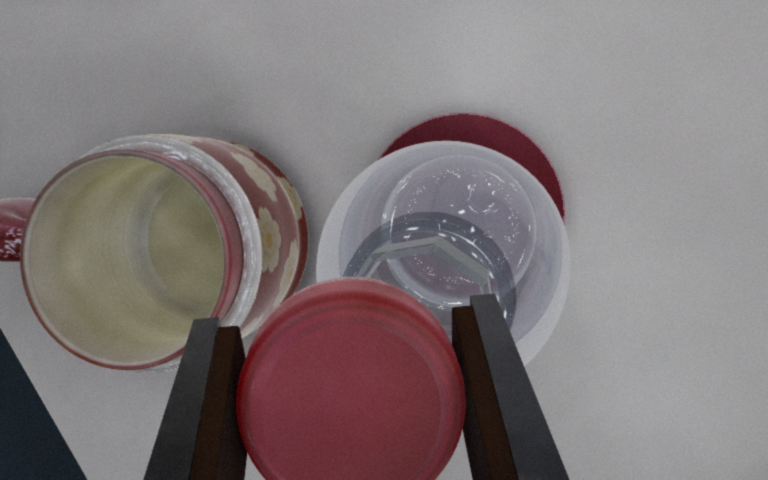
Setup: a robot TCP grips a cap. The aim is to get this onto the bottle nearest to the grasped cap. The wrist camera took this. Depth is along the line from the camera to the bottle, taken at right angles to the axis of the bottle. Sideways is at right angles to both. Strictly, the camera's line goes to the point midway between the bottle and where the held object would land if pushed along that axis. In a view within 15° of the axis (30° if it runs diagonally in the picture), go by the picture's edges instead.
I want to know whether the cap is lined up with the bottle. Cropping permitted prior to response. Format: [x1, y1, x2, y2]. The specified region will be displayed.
[110, 70, 520, 480]
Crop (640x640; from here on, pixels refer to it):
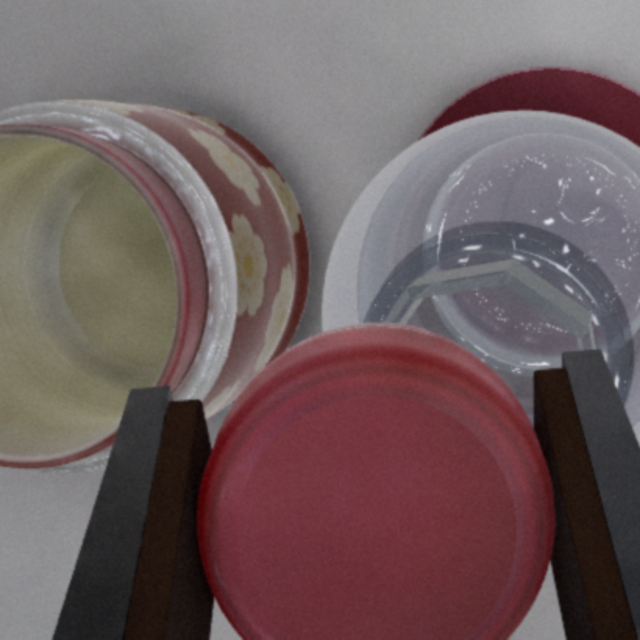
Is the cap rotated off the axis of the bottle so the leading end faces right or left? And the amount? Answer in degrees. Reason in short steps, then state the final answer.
Leading end at (377,478)
10 mm back along its center line: (376,507)
If it were straight, that would be at (358,507)
The difference has a component of 16.0 px right
At about 10.85 px/mm, that's 16.0 / 10.85 = 1.5 mm
Its rear end leans asin(1.5 / 10) = 9° that way, so its leading end points left
=> left, 9 degrees
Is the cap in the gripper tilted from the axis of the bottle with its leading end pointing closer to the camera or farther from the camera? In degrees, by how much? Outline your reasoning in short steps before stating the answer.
Leading end at (377,478)
10 mm back along its center line: (376,507)
If it were straight, that would be at (358,507)
The difference has a component of 9.1 px closer to the camera
At about 10.4 px/mm, that's 9.1 / 10.4 = 0.9 mm
Its rear end leans asin(0.9 / 10) = 5° that way, so its leading end points farther from the camera
=> farther, 5 degrees
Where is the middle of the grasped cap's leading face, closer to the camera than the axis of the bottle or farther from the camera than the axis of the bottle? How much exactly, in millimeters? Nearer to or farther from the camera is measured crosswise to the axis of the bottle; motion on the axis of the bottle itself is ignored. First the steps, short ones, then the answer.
Leading end at (377,478), bottle at (477,397)
Gap along the axis ≈ 6.1 mm
Pushed straight on, it lands at (387,462)
Its miss has a component of 101.7 px farther from the camera
Scale that way ≈ 9.28 px/mm
Offset = 101.7 / 9.28 = 11.0 mm
=> farther, 11.0 mm
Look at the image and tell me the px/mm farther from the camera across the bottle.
9.4
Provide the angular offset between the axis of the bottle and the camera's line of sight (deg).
13 degrees
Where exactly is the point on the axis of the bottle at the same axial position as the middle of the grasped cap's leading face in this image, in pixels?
(471,410)
